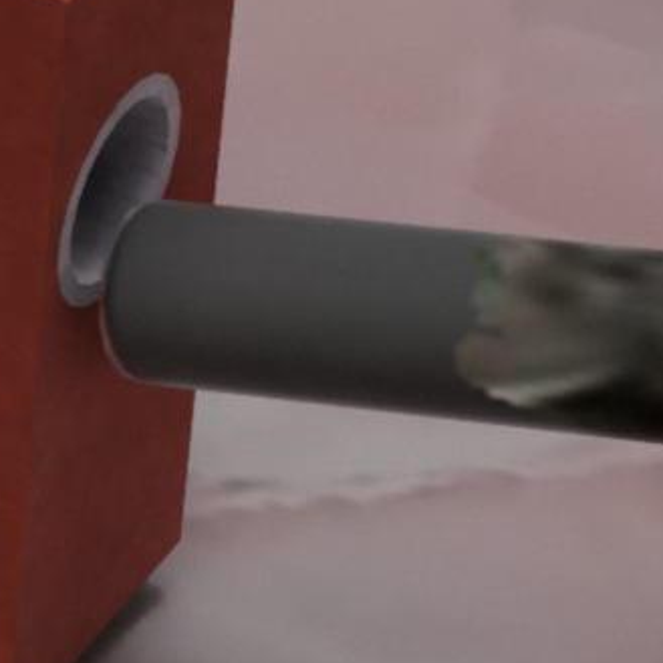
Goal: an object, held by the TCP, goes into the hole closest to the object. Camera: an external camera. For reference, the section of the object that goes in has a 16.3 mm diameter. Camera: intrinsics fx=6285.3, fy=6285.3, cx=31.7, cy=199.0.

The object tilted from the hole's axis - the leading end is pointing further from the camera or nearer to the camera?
further
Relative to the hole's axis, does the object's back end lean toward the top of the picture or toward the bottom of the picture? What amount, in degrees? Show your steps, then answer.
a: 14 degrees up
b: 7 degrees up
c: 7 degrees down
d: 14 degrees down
Leading end at (139, 289)
30 mm back along its center line: (450, 324)
If it were straight, that would be at (443, 412)
The difference has a component of 84.2 px toward the top of the picture
At about 11.64 px/mm, that's 84.2 / 11.64 = 7.2 mm
Its back end leans asin(7.2 / 30) = 14° that way, so its leading end points toward the bottom of the picture
Final answer: a
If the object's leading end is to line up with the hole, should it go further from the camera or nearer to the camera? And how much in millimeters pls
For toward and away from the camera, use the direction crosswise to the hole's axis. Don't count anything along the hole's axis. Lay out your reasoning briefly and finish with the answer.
Leading end at (139, 289), hole at (119, 190)
Gap along the axis ≈ 3.7 mm
Pushed straight in, it lands at (102, 275)
Its miss has a component of 15.5 px further from the camera
Scale that way ≈ 3.92 px/mm
Offset = 15.5 / 3.92 = 4.0 mm
Final answer: 4.0 mm nearer
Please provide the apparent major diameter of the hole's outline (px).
201
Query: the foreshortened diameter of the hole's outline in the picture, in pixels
69
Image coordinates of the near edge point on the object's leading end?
(98, 277)
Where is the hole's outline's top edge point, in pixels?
(157, 96)
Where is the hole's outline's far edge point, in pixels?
(151, 203)
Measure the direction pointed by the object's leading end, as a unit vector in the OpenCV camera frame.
[-0.88, -0.09, 0.46]
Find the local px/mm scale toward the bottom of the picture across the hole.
11.4
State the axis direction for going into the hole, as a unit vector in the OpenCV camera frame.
[-0.87, -0.35, 0.36]
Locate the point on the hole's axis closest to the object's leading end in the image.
(156, 205)
